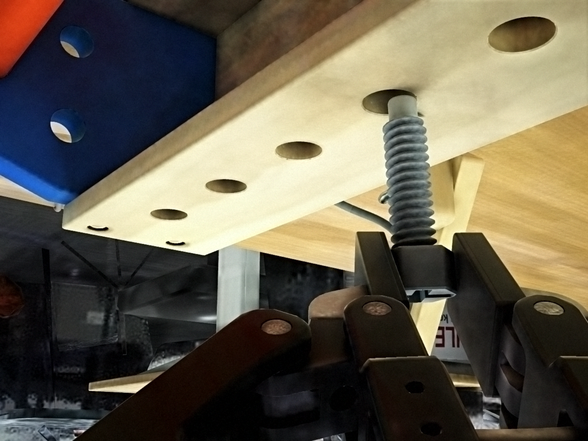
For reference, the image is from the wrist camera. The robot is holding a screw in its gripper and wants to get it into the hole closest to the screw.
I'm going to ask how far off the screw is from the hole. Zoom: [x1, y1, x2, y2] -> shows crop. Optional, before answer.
[330, 70, 540, 280]
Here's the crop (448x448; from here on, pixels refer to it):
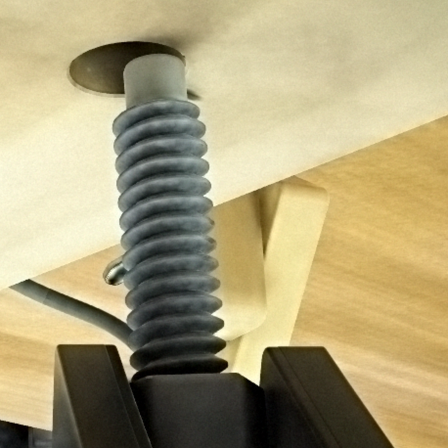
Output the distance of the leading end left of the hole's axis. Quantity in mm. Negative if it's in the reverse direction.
-3.2
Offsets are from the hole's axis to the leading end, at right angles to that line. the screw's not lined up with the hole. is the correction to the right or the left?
to the left
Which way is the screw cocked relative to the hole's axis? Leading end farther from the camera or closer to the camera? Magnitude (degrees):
1.1 degrees closer
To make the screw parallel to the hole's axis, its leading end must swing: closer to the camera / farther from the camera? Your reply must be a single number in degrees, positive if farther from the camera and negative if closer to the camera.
1.1
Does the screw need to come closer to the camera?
No.
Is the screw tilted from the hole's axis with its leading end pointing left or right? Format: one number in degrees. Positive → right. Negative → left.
-1.5
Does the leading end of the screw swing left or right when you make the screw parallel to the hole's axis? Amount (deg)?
1.5 degrees right
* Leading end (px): [153, 65]
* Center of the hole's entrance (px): [127, 70]
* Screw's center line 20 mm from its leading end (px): [166, 219]
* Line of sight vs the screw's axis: 63.8 degrees
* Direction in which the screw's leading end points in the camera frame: [-0.03, -0.95, 0.30]
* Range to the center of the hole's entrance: 19.2 cm
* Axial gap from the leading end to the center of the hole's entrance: 1.9 mm
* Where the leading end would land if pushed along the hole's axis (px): [152, 51]
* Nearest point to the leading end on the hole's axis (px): [128, 84]
